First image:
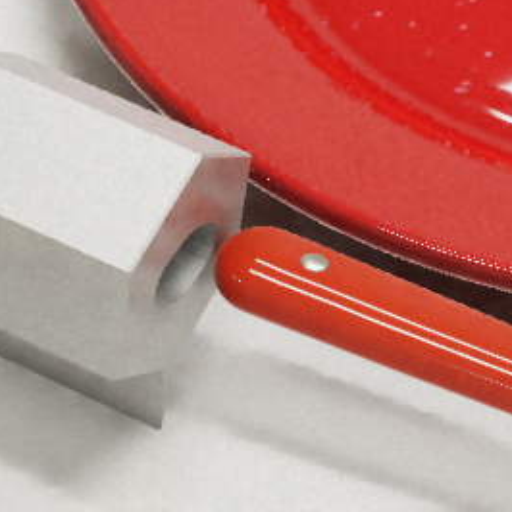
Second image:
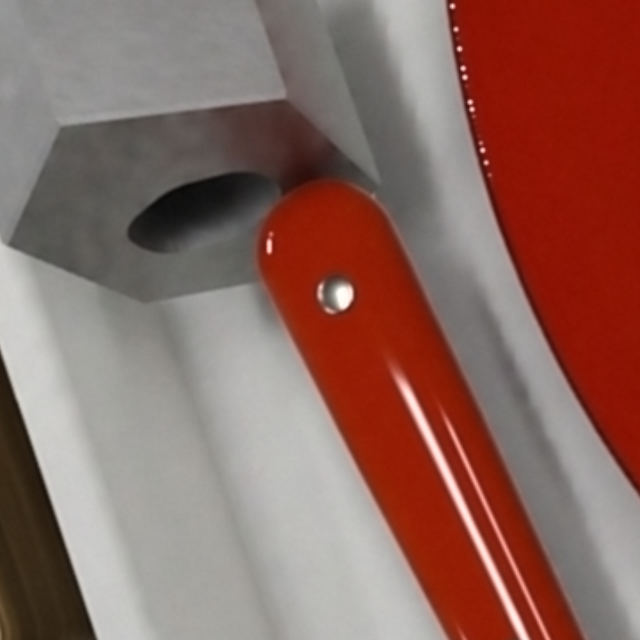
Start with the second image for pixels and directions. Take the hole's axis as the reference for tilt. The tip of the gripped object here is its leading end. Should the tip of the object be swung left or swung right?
It should be swung right.
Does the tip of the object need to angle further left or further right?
Further right
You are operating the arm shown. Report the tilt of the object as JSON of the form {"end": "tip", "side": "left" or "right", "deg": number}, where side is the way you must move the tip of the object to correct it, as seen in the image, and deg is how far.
{"end": "tip", "side": "right", "deg": 6}
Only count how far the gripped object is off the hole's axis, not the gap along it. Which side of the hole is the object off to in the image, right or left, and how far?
Right, 12 mm
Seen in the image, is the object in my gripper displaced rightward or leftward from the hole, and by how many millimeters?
Rightward, 12 mm
